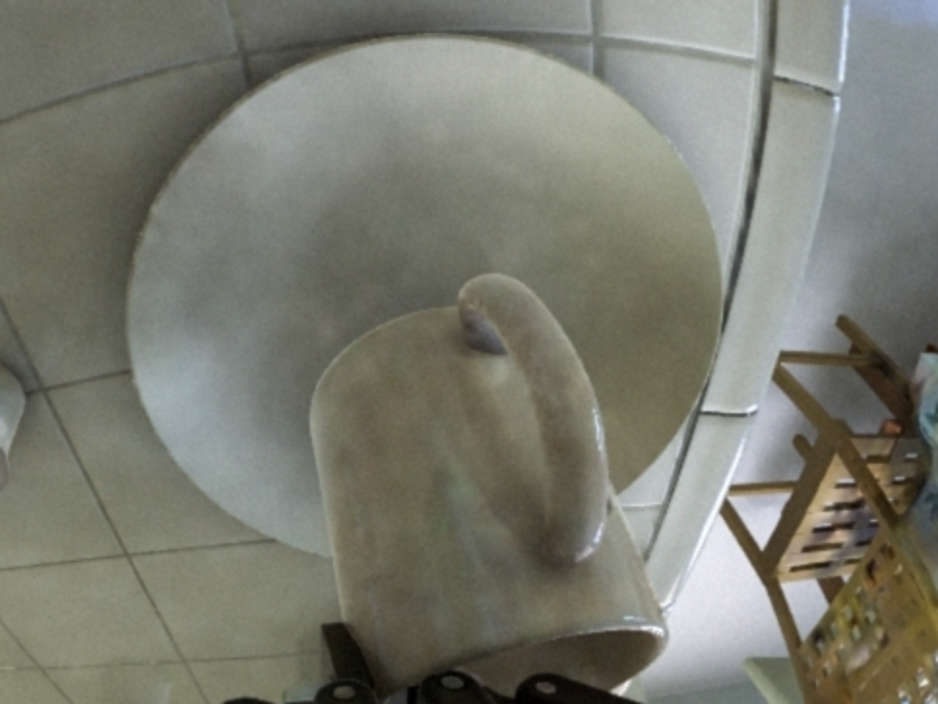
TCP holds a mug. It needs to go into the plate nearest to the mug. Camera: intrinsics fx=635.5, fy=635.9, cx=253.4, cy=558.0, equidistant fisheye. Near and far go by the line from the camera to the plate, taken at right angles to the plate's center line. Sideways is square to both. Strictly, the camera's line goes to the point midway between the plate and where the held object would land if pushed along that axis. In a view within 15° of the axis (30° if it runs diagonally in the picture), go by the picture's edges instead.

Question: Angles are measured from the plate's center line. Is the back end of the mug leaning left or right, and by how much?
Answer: Right, 3°
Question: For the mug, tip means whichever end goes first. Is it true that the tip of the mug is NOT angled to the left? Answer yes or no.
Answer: no
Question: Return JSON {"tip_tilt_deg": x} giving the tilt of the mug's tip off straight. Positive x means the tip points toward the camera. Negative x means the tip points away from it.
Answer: {"tip_tilt_deg": 12}
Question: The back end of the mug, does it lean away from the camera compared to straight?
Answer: Yes
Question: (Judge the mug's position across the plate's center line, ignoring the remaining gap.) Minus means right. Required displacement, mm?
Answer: -8 mm
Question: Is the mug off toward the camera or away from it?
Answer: away
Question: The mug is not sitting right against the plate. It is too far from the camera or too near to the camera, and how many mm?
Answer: Too far from the camera, by 3 mm.
